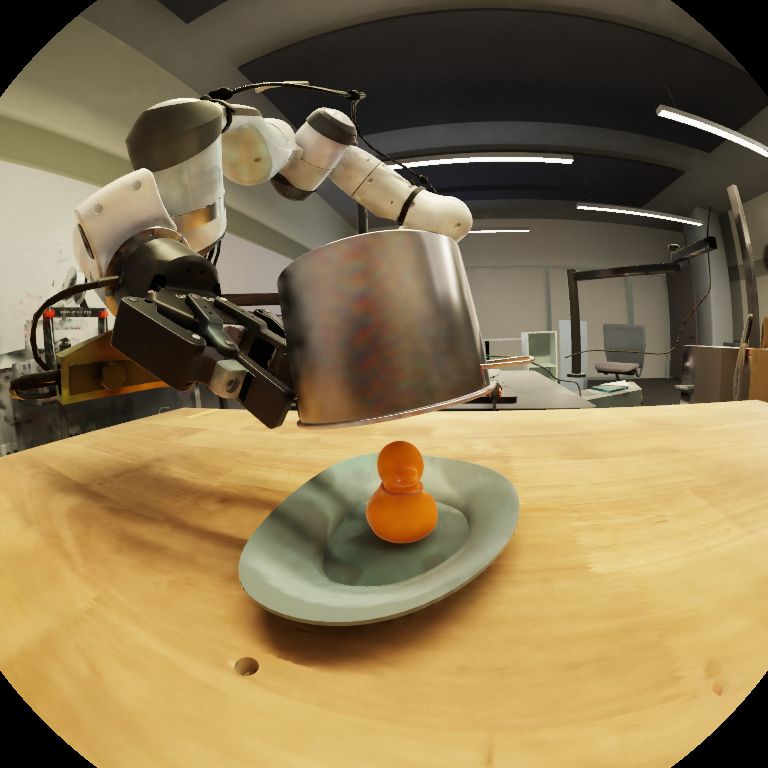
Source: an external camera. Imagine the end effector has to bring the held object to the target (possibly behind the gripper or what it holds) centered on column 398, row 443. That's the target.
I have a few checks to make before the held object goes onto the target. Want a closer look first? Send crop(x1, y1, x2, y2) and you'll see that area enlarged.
crop(230, 230, 560, 560)
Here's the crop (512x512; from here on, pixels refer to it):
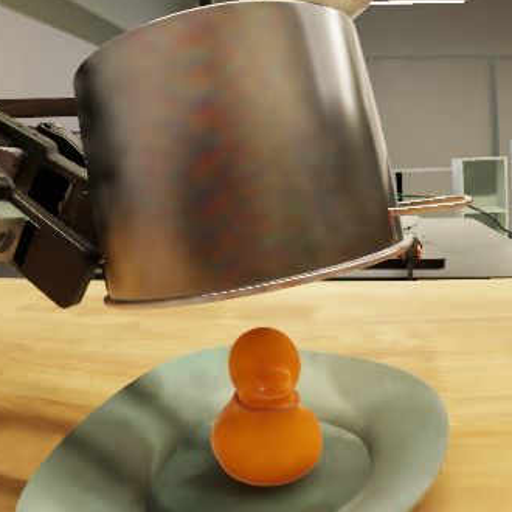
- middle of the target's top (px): [262, 331]
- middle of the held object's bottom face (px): [257, 270]
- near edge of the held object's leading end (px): [256, 296]
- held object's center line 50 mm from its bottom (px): [225, 113]
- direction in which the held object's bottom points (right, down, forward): [0.20, 0.98, 0.04]
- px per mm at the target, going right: 3.1
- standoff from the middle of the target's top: 19.9 mm
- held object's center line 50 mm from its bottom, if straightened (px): [250, 108]
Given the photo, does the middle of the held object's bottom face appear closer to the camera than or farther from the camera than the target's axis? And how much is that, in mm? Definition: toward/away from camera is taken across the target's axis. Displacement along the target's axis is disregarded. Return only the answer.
closer, 0.2 mm
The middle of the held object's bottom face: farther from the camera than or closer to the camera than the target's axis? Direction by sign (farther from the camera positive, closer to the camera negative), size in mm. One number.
-0.2
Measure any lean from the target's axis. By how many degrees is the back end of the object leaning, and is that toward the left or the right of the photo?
9°, toward the left.
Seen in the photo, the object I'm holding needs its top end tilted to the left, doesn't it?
No
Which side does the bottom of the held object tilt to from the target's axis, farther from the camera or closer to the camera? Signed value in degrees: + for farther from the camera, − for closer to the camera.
-4
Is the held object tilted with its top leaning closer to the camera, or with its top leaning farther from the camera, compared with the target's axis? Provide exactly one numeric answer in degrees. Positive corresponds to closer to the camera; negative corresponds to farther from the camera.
-4
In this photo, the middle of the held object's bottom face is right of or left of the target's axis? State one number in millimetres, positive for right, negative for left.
-0.5
